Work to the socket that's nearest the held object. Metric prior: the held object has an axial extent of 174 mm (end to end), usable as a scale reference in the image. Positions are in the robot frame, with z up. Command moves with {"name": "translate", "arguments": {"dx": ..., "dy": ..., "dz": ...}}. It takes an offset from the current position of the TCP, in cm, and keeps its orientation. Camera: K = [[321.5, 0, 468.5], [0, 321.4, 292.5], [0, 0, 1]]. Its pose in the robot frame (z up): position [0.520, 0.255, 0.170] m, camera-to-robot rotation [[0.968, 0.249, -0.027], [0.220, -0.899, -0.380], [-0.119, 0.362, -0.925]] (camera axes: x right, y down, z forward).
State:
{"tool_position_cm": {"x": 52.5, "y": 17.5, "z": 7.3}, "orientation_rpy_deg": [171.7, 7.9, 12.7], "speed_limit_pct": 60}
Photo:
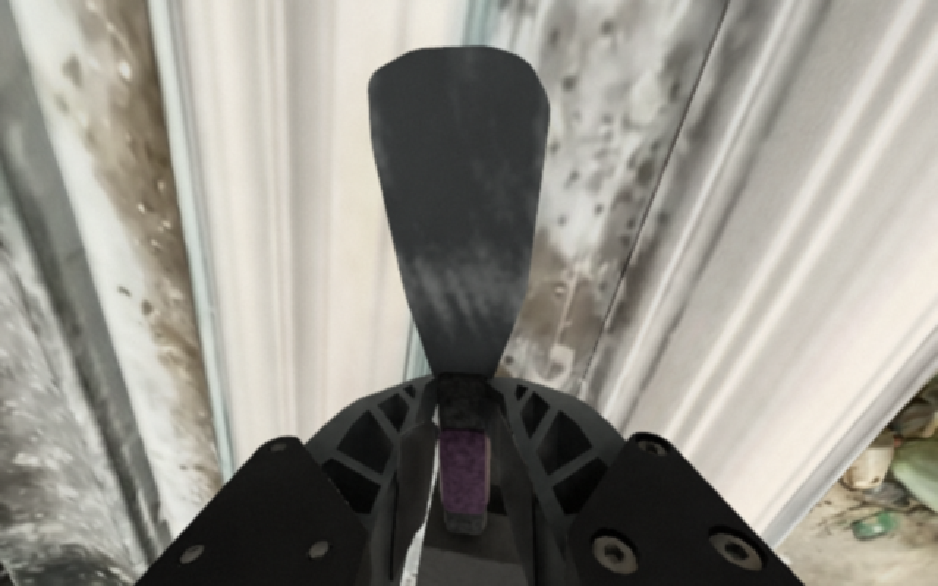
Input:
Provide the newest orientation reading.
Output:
[171.7, 7.9, 12.7]
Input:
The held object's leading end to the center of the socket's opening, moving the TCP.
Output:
{"name": "translate", "arguments": {"dx": 1.6, "dy": -0.2, "dz": -1.7}}
